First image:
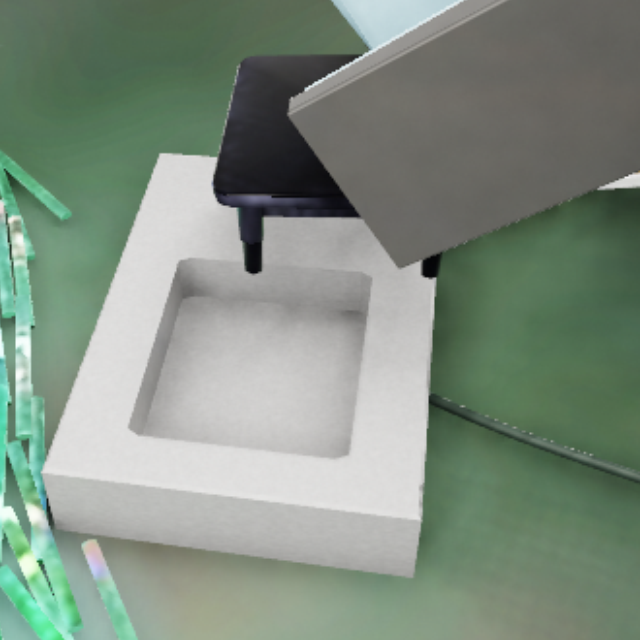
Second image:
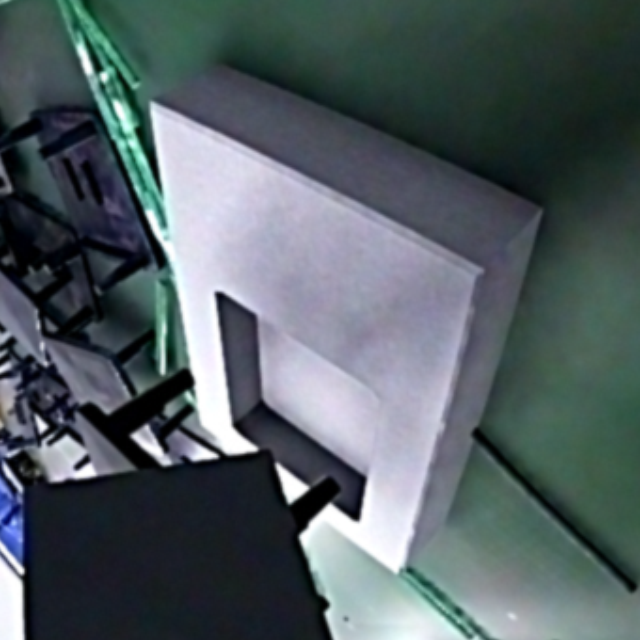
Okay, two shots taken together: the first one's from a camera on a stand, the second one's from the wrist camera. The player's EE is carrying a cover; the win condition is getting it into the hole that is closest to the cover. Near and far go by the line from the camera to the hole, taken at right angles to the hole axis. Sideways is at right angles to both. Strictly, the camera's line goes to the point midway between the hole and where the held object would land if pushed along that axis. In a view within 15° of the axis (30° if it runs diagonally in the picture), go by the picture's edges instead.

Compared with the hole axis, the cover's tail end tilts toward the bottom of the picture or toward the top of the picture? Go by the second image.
Up

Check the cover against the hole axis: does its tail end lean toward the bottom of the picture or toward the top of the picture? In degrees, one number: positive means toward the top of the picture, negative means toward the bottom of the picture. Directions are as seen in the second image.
3

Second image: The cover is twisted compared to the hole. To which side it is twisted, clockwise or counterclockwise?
Counterclockwise

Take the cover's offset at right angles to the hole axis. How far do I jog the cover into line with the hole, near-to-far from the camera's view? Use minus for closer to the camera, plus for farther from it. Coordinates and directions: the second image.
+19 mm
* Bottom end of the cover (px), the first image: [346, 205]
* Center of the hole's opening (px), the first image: [256, 348]
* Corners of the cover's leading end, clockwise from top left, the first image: [266, 143], [436, 144], [441, 280], [243, 274]
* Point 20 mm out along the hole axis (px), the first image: [254, 266]
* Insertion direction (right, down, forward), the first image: [0.06, 0.72, 0.69]
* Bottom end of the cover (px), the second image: [261, 497]
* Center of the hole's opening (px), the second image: [292, 415]
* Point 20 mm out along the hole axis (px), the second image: [220, 481]
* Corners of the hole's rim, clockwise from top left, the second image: [213, 286], [380, 395], [360, 526], [231, 429]
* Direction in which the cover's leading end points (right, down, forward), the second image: [0.70, -0.49, 0.51]
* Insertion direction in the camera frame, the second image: [0.68, -0.54, 0.50]
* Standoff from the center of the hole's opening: 23 mm
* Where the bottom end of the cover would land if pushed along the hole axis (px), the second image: [352, 410]
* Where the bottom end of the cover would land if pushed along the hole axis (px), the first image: [341, 301]

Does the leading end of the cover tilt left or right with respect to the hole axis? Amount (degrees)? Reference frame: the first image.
2° right

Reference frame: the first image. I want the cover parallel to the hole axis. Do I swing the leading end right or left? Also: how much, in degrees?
2° left
